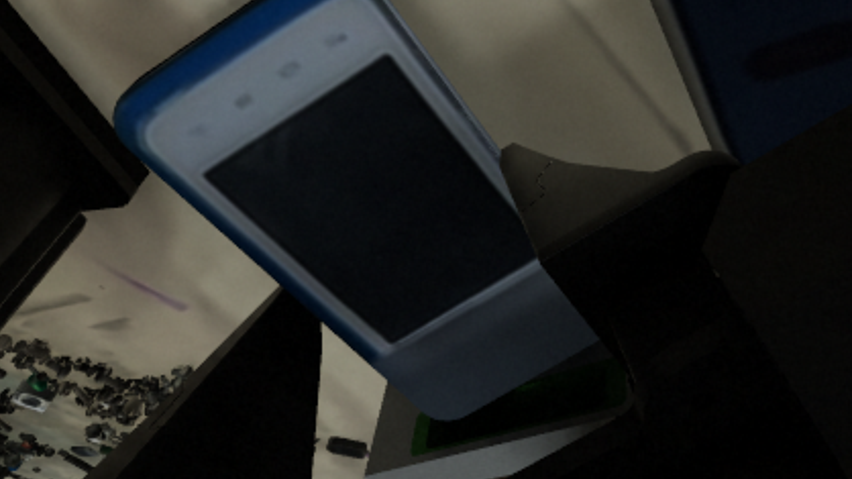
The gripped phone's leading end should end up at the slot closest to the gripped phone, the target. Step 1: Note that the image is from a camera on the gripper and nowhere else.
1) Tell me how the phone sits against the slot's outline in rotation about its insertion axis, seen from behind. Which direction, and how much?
Counterclockwise, 18 degrees
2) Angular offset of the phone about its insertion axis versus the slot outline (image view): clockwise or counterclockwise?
counterclockwise
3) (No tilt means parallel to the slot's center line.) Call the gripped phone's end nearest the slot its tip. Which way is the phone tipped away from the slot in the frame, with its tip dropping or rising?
dropping
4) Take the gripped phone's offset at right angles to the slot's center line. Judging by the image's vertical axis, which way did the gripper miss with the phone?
Up
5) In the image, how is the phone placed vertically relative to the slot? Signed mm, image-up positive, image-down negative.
+12 mm
